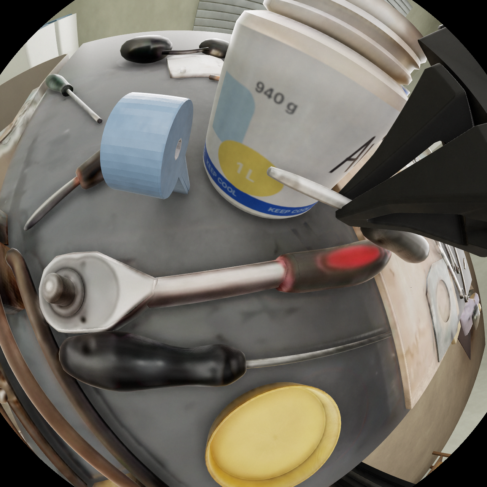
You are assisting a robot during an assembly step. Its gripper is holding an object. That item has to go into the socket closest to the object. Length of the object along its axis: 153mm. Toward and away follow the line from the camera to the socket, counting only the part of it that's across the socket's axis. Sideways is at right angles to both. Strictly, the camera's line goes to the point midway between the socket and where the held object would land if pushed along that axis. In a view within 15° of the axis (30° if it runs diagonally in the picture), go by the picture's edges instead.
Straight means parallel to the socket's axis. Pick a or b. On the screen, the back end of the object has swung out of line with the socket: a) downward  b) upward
a
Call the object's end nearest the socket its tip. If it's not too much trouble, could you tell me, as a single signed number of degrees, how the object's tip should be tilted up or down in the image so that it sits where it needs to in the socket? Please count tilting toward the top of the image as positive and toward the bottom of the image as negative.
-5°
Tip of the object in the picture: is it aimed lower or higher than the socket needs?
higher
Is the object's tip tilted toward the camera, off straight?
Yes.
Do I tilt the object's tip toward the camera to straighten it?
No.
